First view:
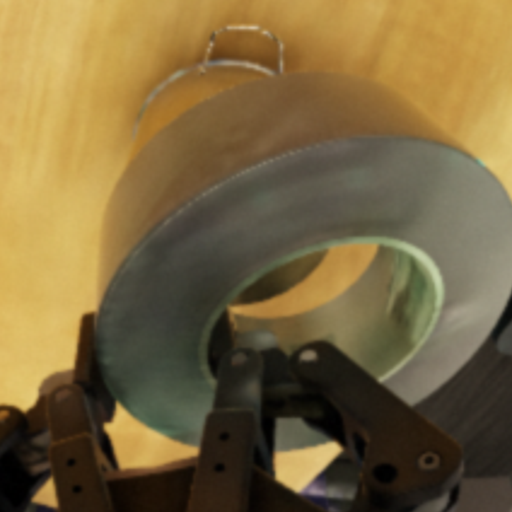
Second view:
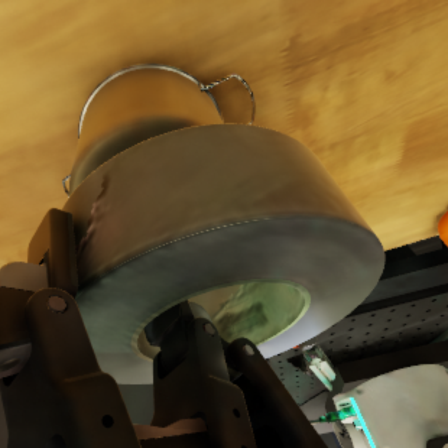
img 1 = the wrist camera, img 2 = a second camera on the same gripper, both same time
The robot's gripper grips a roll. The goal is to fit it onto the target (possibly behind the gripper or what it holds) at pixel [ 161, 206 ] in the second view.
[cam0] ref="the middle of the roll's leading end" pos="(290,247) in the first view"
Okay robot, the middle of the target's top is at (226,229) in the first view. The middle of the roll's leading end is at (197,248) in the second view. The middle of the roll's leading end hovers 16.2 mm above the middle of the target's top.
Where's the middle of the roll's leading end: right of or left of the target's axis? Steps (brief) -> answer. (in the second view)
Leading end at (197,248), target at (161,206)
Gap along the axis ≈ 16.2 mm
Pushed straight on, it lands at (193,228)
Its miss has a component of 27.7 px right
Scale that way ≈ 1.86 px/mm
Offset = 27.7 / 1.86 = 14.9 mm
=> right
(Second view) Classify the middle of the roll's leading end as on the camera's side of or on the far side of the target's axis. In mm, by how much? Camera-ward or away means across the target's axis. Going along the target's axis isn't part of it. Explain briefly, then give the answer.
The second view: leading end at (197,248), target at (161,206)
The first view: leading end at (290,247), target at (226,229)
Let g be the gap along the axis, d the offset away from the second view's camera, and s the offset to the right in the second view
s ≈ 14.9 mm
In the second view it looks 23.7 mm out along the axis: 0.6 g + 0.8 d - 0.06 s = 23.7
In the first view it looks 23.8 mm across the axis (right is positive): 0.85 d + 0.53 s = 23.8
Solving: g = 16.0 mm, d = 18.7 mm
=> far side, 18.7 mm
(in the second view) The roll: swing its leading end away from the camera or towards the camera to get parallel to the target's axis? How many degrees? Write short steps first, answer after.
If it were straight, the roll would be seen about 45° from end-on
It's seen about 54° from end-on
Its rear end leans 54 - 45 = 9° away from the camera, so its leading end points towards the camera
=> away, 9°
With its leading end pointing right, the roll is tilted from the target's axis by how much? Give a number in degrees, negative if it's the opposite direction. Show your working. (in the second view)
Leading end at (197,248)
30 mm back along its center line: (212,297)
If it were straight, that would be at (207,293)
The difference has a component of 4.7 px right
At about 2.14 px/mm, that's 4.7 / 2.14 = 2.2 mm
Its rear end leans asin(2.2 / 30) = 4° that way, so its leading end points left
=> -4
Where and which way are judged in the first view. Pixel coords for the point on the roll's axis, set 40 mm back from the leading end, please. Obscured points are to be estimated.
(321,323)
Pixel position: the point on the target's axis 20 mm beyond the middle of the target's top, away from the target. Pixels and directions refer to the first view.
(226,260)
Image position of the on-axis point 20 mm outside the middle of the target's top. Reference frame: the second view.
(164,231)
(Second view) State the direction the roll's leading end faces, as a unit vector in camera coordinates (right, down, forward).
[-0.22, -0.79, 0.57]
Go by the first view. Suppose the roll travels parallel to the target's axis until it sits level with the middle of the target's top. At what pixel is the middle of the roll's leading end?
(286,222)
